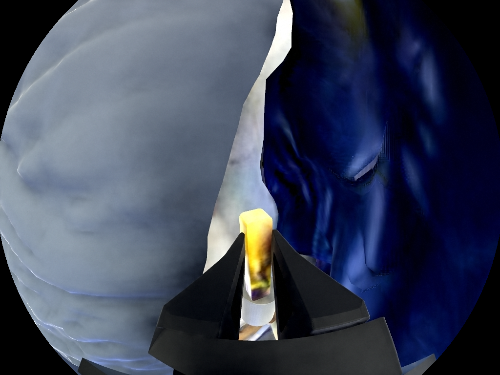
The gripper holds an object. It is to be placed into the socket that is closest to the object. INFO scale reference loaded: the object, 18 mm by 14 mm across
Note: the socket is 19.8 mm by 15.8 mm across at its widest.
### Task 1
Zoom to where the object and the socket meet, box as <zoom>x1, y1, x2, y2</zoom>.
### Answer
<zoom>210, 240, 310, 340</zoom>
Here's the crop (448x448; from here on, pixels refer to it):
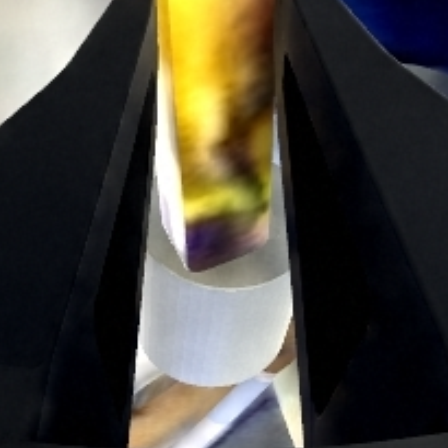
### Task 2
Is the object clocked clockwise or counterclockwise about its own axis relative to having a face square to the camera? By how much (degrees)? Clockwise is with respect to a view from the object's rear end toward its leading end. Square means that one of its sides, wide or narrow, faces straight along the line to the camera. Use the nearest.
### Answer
23° counterclockwise
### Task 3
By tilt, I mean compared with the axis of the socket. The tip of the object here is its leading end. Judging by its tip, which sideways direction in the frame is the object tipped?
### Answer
Right
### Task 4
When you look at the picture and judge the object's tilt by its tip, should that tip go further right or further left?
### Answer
The tip should go further left.
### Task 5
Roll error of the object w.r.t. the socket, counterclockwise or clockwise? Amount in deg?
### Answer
13° counterclockwise
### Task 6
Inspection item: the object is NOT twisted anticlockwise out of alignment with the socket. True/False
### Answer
False
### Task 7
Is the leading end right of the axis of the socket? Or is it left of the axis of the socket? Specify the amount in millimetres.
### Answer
2 mm left
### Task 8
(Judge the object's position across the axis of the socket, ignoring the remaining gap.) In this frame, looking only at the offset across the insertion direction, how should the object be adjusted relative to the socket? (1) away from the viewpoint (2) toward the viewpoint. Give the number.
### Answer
1
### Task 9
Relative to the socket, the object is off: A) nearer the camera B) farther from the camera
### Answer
A
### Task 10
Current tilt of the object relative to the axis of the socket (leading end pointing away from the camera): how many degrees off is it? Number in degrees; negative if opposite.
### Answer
1
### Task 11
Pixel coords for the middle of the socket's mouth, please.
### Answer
[227, 215]
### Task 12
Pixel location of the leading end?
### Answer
[215, 239]
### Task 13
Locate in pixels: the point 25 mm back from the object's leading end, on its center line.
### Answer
[212, 165]
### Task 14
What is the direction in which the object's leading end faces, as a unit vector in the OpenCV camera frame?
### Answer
[0.05, 0.93, 0.36]
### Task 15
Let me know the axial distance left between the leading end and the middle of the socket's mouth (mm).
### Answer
5
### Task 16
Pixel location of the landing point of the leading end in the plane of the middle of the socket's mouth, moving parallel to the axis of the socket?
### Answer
[213, 252]
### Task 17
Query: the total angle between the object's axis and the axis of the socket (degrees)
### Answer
5
